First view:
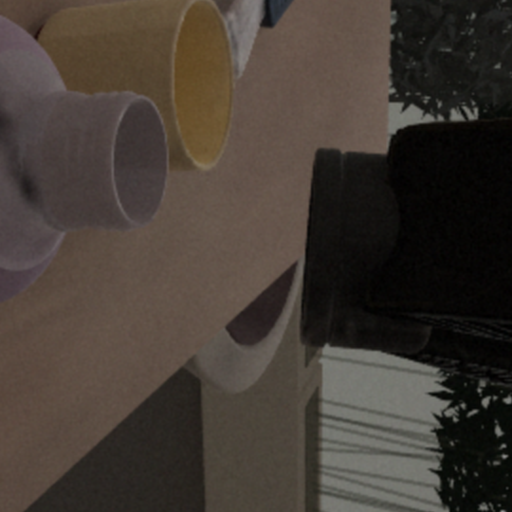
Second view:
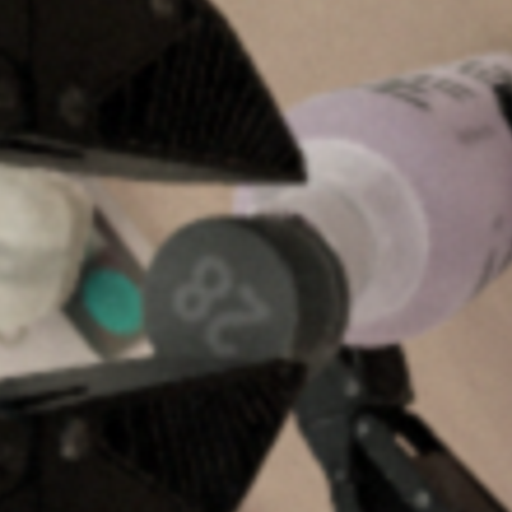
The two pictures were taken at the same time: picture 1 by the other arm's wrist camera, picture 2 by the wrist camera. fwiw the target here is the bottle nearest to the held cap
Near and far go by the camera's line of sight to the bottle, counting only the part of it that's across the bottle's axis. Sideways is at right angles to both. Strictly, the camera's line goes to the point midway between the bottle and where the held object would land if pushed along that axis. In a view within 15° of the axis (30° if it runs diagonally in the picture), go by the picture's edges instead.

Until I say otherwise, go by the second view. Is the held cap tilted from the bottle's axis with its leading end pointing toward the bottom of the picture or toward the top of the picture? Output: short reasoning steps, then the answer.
Leading end at [273, 301]
10 mm back along its center line: [241, 303]
If it were straight, that would be at [244, 318]
The difference has a component of 14.1 px toward the top of the picture
At about 5.99 px/mm, that's 14.1 / 5.99 = 2.4 mm
Its tail end leans asin(2.4 / 10) = 14° that way, so its leading end points toward the bottom of the picture
So: down
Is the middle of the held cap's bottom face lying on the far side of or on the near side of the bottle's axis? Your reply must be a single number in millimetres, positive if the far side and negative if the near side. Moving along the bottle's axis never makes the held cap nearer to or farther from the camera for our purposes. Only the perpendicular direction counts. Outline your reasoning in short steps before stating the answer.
The second view: leading end at [273, 301], bottle at [284, 262]
The first view: leading end at [307, 246], bottle at [141, 162]
Let g be the gap along the axis, d the offset away from the second view's camera, and s the offset downward in the second view
s ≈ 5.5 mm
In the second view it looks 5.1 mm out along the axis: 0.51 g + 0.86 d - 0.02 s = 5.1
In the first view it looks 26.0 mm out along the axis: 0.9 g - 0.05 d - 0.43 s = 26.0
Solving: g = 30.8 mm, d = -12.2 mm
So: -12.2
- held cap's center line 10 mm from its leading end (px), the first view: [375, 252]
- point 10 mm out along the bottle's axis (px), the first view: [193, 162]
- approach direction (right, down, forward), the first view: [-0.87, -0.05, 0.49]
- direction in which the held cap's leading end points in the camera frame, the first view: [-0.96, -0.08, 0.26]
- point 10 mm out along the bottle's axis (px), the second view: [260, 274]
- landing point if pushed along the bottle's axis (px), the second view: [345, 259]
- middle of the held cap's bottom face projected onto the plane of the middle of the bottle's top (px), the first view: [130, 234]
